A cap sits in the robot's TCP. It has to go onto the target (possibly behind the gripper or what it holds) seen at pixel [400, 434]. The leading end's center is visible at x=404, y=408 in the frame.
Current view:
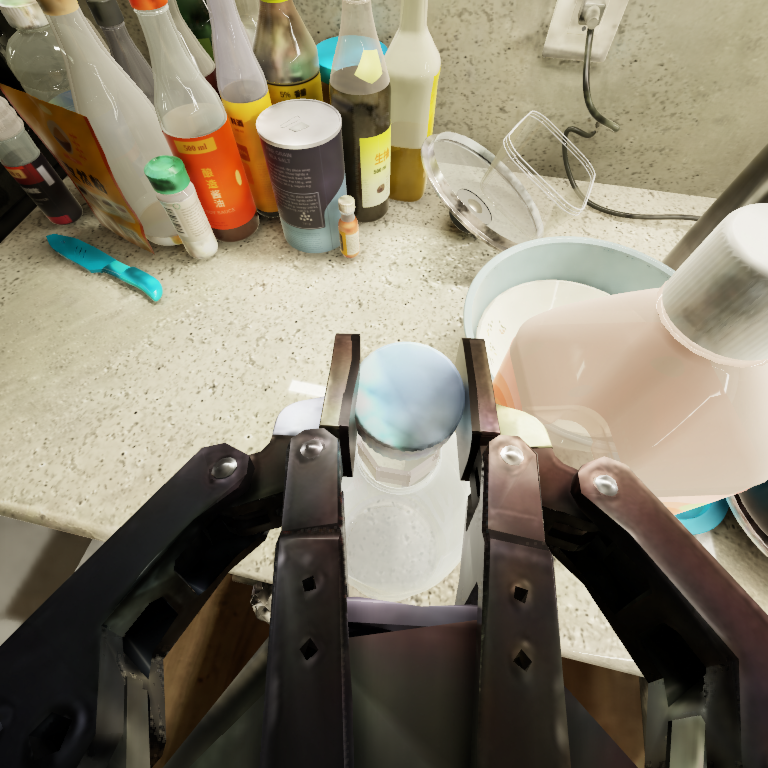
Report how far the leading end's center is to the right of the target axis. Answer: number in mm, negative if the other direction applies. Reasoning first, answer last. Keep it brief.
Leading end at x=404, y=408, target at x=400, y=434
Gap along the axis ≈ 5.4 mm
Pushed straight on, it lands at x=403, y=415
Its miss has a component of 1.5 px to the right
Scale that way ≈ 3.19 px/mm
Offset = 1.5 / 3.19 = 0.5 mm
=> 0.5
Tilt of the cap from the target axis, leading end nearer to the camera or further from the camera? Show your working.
If it were straight, the cap would be seen about 26° from end-on
It's seen about 17° from end-on
Its upper end leans 26 - 17 = 9° nearer to the camera, so its leading end points further from the camera
=> further
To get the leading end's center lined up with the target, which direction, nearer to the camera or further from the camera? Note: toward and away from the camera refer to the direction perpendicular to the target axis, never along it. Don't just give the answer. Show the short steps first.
Leading end at x=404, y=408, target at x=400, y=434
Gap along the axis ≈ 5.4 mm
Pushed straight on, it lands at x=403, y=415
Its miss has a component of 18.7 px further from the camera
Scale that way ≈ 2.93 px/mm
Offset = 18.7 / 2.93 = 6.4 mm
=> nearer
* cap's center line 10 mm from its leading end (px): x=406, y=397
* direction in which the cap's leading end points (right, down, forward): [-0.01, 0.35, 0.94]
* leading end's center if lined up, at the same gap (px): x=400, y=427
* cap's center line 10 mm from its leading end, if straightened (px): x=406, y=392
